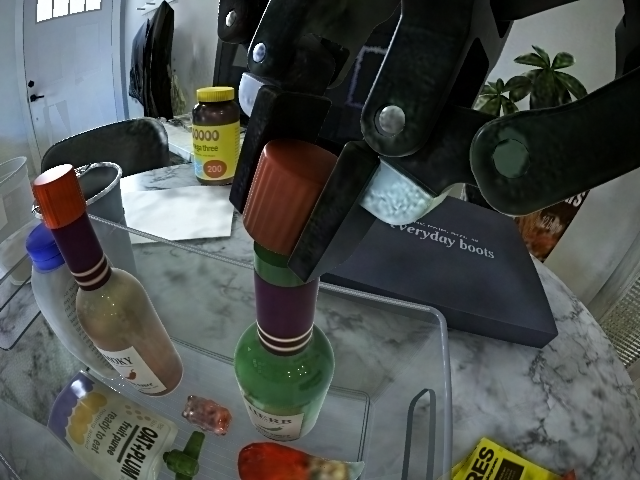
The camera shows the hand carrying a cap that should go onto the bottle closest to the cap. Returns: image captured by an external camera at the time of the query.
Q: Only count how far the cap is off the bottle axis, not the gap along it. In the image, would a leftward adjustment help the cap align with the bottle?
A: No

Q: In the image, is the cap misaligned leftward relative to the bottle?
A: Yes

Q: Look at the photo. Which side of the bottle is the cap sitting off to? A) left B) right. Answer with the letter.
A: A

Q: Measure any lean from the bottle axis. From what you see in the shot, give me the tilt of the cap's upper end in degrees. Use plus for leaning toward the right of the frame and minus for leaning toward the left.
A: 16°

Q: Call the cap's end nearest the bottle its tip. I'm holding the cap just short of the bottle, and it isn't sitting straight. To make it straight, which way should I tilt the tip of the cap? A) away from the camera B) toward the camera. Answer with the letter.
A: B

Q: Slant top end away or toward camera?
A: away
